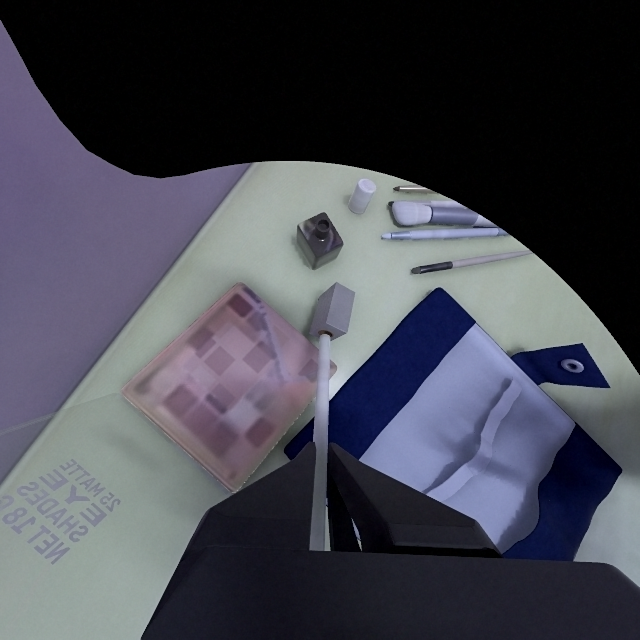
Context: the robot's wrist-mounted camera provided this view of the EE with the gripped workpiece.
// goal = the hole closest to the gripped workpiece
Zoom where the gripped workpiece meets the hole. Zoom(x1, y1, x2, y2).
zoom(280, 290, 380, 390)
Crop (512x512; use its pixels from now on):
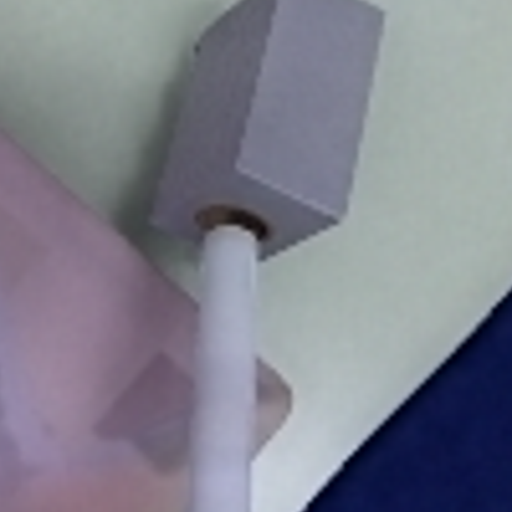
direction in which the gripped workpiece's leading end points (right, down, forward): [0.05, -0.75, 0.66]
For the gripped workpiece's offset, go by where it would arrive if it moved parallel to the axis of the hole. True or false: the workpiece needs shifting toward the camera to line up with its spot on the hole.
False
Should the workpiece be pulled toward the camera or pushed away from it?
pushed
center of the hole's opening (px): (234, 225)
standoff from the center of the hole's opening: 3.4 mm
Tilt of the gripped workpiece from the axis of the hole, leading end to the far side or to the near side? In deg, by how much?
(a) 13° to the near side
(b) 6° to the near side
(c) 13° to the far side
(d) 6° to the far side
c
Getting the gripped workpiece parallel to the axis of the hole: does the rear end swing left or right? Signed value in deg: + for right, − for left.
-9
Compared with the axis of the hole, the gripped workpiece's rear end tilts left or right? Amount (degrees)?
9° right
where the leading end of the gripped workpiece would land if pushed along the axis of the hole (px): (236, 214)
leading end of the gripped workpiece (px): (231, 236)
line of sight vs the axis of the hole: 65°
